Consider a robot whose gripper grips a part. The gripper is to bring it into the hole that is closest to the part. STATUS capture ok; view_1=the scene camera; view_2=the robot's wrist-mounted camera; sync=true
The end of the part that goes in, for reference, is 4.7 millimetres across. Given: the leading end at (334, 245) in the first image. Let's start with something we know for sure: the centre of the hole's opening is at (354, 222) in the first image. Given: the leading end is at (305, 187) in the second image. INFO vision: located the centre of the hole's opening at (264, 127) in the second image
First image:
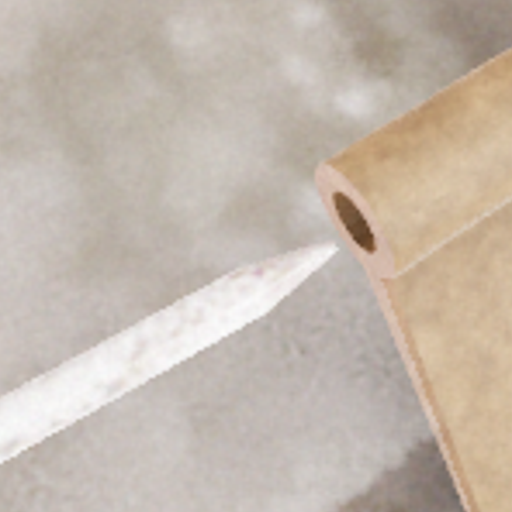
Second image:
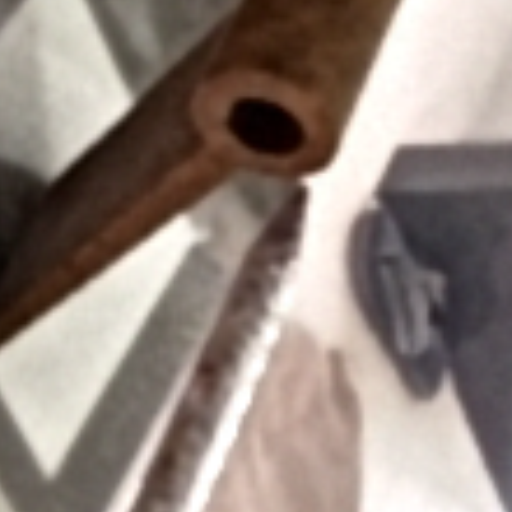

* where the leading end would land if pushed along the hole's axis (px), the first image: (372, 220)
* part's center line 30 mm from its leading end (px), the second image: (182, 464)
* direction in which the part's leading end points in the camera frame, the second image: [0.36, -0.68, 0.64]
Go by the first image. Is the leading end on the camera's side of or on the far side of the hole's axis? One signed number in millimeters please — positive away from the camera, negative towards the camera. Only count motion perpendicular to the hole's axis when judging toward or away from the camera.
-5.2
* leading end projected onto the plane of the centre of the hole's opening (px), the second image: (321, 149)
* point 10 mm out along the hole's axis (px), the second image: (225, 213)
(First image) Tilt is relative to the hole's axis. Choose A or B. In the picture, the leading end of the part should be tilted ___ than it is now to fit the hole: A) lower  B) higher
B
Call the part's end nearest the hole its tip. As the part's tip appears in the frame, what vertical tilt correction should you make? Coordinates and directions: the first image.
Tip tilted up
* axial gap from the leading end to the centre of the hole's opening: 4.5 mm
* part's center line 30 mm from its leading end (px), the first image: (30, 411)
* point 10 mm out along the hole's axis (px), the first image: (269, 276)
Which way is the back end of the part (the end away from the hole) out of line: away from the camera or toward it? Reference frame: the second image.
Toward it
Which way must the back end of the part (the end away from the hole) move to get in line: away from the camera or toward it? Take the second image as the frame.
Away from the camera
